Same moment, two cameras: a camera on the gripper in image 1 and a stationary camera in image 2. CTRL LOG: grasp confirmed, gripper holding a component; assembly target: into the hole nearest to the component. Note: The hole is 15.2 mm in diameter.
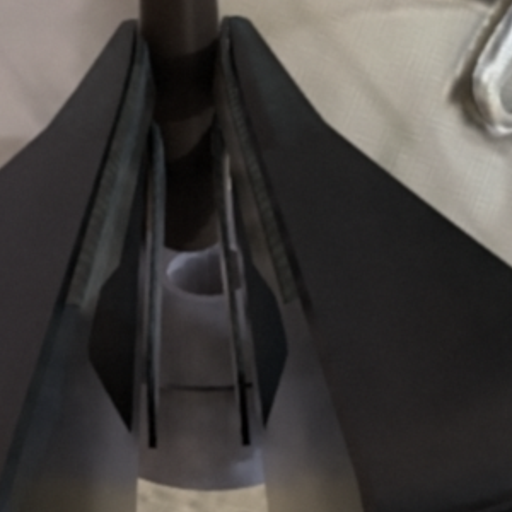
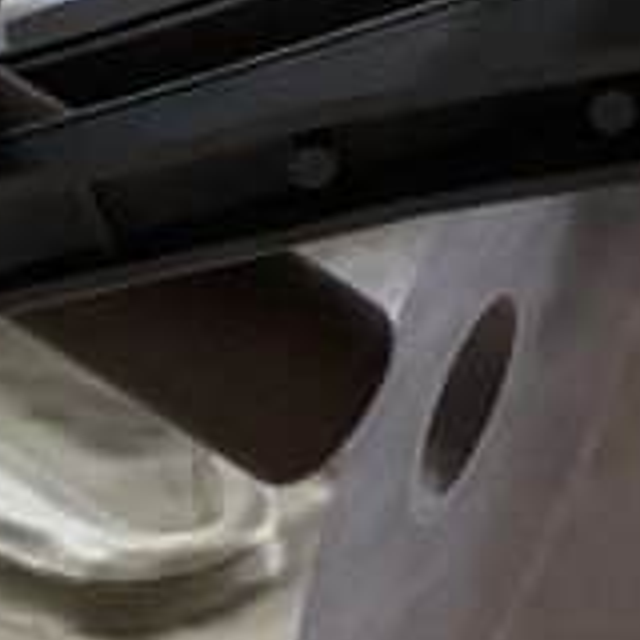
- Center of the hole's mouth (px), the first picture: (210, 270)
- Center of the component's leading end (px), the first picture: (189, 228)
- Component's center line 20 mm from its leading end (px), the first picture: (184, 145)
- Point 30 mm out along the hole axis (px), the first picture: (205, 127)
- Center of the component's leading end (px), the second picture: (341, 406)
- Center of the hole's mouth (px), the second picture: (466, 399)
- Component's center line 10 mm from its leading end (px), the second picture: (215, 326)
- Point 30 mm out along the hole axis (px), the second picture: (41, 232)
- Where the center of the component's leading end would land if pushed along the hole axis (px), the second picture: (455, 449)
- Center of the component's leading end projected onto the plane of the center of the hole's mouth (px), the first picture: (190, 263)

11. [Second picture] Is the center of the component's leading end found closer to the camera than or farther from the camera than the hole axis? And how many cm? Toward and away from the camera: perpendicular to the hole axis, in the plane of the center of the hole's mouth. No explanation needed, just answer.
0.2 cm closer

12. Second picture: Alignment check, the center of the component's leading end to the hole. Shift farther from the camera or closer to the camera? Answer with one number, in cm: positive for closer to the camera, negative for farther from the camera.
-0.2

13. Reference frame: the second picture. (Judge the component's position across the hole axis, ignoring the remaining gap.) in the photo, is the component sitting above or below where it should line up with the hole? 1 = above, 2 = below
2

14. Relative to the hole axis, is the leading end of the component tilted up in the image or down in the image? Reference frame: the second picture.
Down

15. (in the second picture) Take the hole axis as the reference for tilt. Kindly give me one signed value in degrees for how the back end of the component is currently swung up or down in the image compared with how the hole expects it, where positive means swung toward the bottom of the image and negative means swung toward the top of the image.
-11°

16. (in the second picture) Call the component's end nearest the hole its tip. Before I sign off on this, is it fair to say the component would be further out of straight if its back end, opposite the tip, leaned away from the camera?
No

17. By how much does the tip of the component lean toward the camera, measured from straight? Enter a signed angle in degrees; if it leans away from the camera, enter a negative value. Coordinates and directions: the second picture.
-6°
